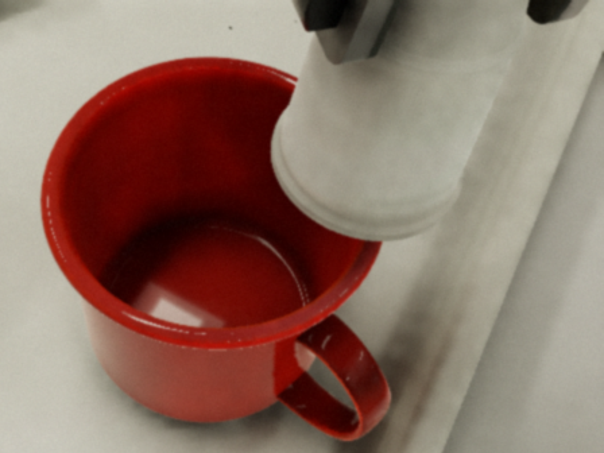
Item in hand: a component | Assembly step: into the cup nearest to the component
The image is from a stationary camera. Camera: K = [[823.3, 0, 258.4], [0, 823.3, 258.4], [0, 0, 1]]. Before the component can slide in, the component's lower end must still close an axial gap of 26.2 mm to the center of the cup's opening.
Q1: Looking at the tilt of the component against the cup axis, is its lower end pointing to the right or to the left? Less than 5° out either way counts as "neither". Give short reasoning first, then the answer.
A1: Lower end at (365, 161)
30 mm back along its center line: (401, 69)
If it were straight, that would be at (397, 75)
The difference has a component of 3.1 px to the right
At about 4.9 px/mm, that's 3.1 / 4.9 = 0.6 mm
Its top leans asin(0.6 / 30) = 1° that way, so its lower end points to the left
Answer: neither

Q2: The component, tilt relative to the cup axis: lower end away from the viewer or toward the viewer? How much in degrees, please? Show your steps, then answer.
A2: Lower end at (365, 161)
30 mm back along its center line: (401, 69)
If it were straight, that would be at (397, 75)
The difference has a component of 7.3 px away from the viewer
At about 3.67 px/mm, that's 7.3 / 3.67 = 2.0 mm
Its top leans asin(2.0 / 30) = 4° that way, so its lower end points toward the viewer
Answer: Toward, 4°

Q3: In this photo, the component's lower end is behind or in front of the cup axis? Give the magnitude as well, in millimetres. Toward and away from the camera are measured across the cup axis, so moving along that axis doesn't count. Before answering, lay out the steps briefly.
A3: Lower end at (365, 161), cup at (216, 184)
Gap along the axis ≈ 26.2 mm
Pushed straight in, it lands at (344, 219)
Its miss has a component of 4.6 px toward the viewer
Scale that way ≈ 3.18 px/mm
Offset = 4.6 / 3.18 = 1.4 mm
Answer: In front, 1.4 mm

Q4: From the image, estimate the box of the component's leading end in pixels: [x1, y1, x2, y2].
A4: [270, 90, 459, 242]

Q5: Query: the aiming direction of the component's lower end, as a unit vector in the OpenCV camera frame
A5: [-0.13, 0.53, 0.84]

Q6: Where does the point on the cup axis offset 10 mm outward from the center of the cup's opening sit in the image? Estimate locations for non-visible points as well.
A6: (218, 163)

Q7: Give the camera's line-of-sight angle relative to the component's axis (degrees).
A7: 42°

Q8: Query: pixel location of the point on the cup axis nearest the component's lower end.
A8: (222, 123)

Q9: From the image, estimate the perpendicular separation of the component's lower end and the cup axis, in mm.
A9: 35.1 mm
